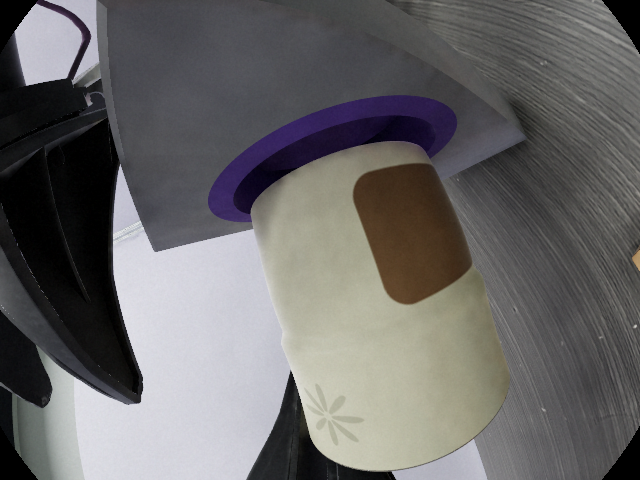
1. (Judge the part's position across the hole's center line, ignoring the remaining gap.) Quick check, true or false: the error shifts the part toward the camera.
False

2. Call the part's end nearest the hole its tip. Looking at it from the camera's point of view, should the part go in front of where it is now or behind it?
front
